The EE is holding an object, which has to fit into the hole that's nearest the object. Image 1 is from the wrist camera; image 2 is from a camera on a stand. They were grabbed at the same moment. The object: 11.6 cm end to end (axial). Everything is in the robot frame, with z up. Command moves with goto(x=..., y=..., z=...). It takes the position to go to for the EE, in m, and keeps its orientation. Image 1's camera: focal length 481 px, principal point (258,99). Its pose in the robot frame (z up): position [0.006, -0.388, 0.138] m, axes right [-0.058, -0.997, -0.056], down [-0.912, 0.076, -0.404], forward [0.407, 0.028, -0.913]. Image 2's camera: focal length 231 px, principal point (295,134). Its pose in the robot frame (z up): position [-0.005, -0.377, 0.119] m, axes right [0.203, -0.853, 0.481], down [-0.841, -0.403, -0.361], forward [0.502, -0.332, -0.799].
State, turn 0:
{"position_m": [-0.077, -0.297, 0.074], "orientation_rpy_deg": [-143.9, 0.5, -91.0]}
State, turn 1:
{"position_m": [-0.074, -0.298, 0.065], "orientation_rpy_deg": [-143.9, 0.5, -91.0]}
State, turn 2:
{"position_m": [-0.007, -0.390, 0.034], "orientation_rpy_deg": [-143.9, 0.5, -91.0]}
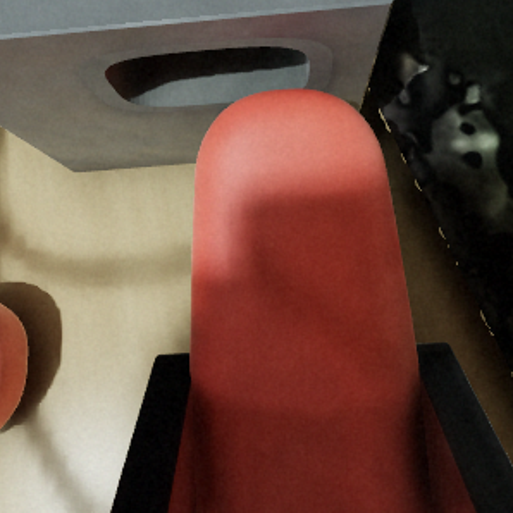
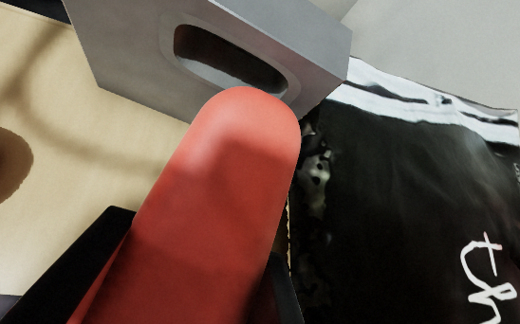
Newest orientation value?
[-143.9, 0.5, -91.0]

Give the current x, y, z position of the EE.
[-0.007, -0.390, 0.034]

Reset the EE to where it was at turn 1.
goto(x=-0.074, y=-0.298, z=0.065)

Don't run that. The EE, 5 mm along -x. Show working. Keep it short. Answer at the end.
Now at [-0.007, -0.390, 0.034]
Move by [-0.005, 0.000, 0.000]
x: -0.007 - 0.005 = -0.012
y: -0.390 + 0.000 = -0.390
z: 0.034 + 0.000 = 0.034
Final answer: goto(x=-0.012, y=-0.390, z=0.034)
